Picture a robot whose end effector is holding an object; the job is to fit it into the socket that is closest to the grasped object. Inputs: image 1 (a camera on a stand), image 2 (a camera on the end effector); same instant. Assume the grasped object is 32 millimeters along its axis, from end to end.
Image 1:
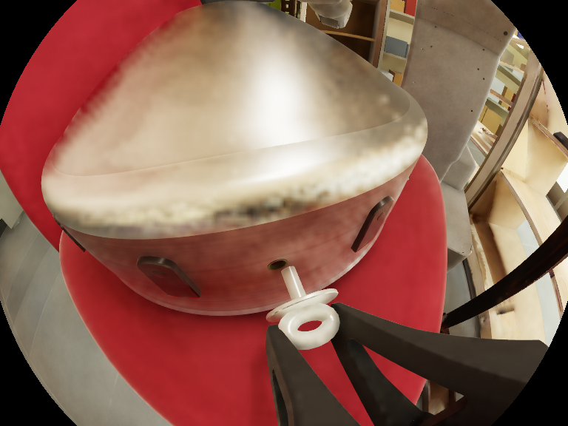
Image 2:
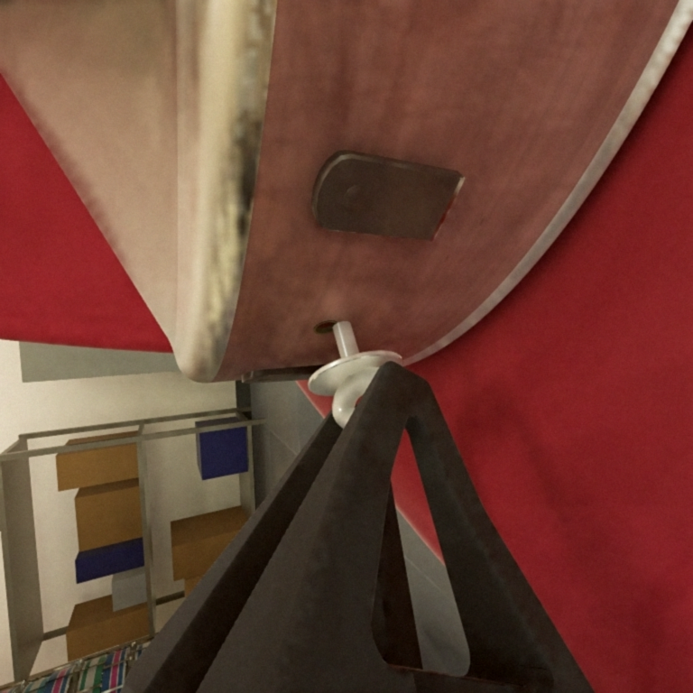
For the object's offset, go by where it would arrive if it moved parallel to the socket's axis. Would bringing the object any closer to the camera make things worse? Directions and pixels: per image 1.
No
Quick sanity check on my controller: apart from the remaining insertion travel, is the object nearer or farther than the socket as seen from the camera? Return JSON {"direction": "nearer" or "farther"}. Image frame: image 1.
{"direction": "farther"}
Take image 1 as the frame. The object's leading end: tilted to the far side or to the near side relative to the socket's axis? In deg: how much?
0 deg
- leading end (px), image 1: (287, 269)
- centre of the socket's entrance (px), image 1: (277, 265)
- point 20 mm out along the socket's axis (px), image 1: (295, 315)
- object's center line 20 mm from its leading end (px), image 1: (306, 317)
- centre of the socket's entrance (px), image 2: (326, 328)
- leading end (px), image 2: (341, 326)
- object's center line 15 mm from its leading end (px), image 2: (355, 372)
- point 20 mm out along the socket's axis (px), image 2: (342, 389)
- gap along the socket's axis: 1 mm
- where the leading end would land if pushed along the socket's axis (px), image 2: (340, 321)
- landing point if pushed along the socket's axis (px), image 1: (286, 266)
